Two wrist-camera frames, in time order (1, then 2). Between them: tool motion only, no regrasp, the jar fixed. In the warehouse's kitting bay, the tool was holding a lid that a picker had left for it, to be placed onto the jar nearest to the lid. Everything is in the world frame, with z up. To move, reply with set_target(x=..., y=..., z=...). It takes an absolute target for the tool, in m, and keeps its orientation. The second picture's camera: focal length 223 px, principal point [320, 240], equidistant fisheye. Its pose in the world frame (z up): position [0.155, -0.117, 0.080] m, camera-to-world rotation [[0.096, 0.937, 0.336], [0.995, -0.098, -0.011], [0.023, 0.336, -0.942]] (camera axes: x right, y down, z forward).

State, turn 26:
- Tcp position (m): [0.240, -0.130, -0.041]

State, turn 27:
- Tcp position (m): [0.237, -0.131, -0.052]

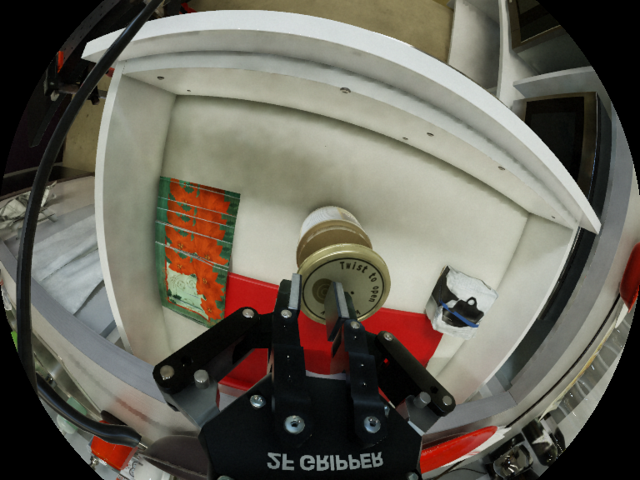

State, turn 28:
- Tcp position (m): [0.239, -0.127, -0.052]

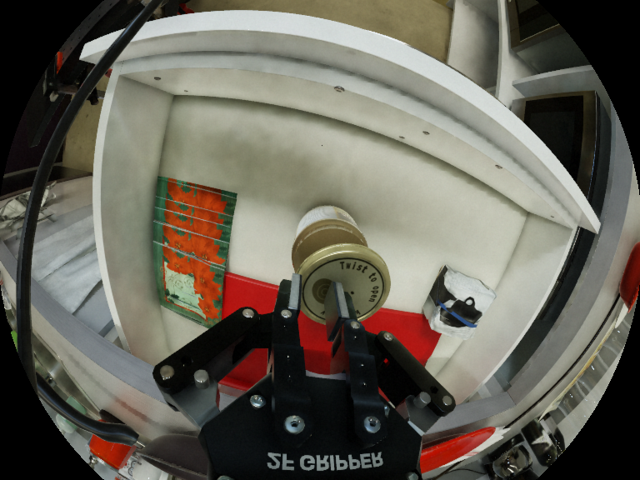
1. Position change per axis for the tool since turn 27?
[0.002, 0.004, 0.000]
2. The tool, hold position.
set_target(x=0.239, y=-0.127, z=-0.052)
